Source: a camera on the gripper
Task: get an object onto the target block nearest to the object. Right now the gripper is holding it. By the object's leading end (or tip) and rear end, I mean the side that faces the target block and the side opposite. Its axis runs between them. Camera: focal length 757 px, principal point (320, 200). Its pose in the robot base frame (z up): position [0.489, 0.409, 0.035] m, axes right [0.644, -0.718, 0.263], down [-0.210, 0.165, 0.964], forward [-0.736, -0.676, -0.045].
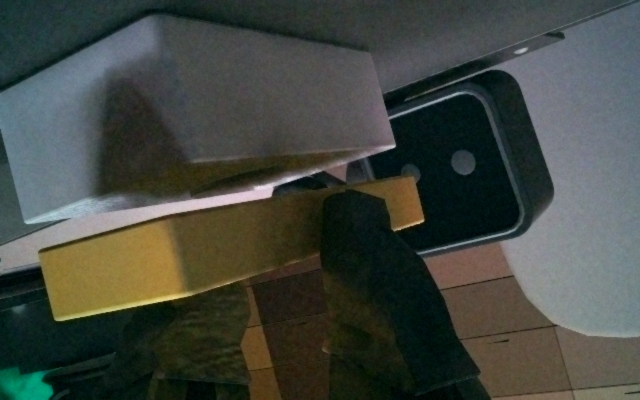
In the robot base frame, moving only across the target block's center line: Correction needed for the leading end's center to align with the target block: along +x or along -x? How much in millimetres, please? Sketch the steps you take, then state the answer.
Move right ≈ -2.6 mm, along [0.61, -0.79, 0.00]
Move to the far side ≈ 10.9 mm, along [-0.79, -0.61, 0.00]
x: -2.6 × 0.61 + 10.9 × -0.79 = -10.2 mm
Answer: -x, 10.2 mm
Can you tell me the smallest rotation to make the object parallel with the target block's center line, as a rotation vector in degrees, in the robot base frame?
[1, 2, 0]
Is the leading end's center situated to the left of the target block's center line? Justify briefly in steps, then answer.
Leading end at (261, 201), target block at (241, 185)
Gap along the axis ≈ 4.4 mm
Pushed straight on, it lands at (254, 176)
Its miss has a component of 14.8 px right
Scale that way ≈ 5.66 px/mm
Offset = 14.8 / 5.66 = 2.6 mm
Answer: No
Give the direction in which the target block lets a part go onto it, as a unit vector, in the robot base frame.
[0.00, 0.00, -1.00]
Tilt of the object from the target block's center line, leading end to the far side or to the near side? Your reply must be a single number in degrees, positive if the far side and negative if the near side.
-1
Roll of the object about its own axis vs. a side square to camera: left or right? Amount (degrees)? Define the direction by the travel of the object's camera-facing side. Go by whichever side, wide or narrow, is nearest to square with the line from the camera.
Left, 35°
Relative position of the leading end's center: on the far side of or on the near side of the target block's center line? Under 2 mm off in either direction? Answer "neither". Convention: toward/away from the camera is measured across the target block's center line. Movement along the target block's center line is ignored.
Near side
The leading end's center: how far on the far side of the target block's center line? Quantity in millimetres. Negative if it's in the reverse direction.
-10.9
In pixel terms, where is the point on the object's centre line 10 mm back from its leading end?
(274, 258)
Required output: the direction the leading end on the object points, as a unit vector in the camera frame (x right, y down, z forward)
[-0.23, -0.97, 0.02]
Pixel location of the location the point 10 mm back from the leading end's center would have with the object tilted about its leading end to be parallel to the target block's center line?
(276, 258)
